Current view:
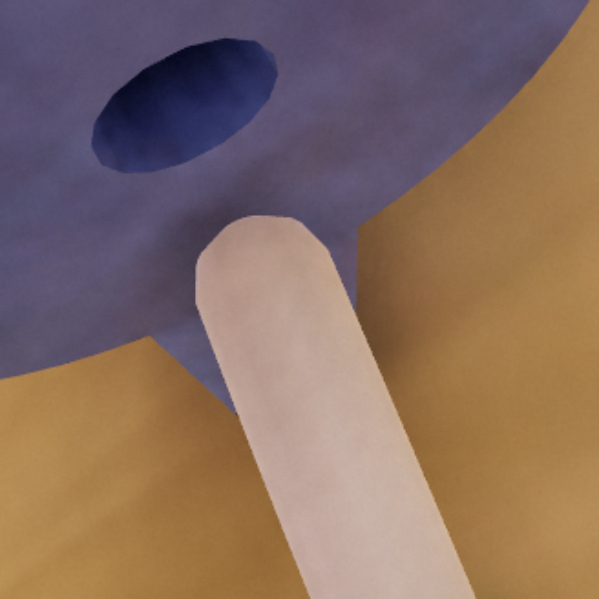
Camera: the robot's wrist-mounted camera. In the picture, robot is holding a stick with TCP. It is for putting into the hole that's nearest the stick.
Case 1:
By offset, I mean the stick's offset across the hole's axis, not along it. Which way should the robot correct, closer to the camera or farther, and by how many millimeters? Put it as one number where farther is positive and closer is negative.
-9.2 mm
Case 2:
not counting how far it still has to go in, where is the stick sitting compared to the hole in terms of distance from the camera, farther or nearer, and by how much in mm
farther, 9.2 mm
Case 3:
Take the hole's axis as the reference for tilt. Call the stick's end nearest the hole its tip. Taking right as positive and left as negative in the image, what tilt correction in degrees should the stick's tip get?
-6°
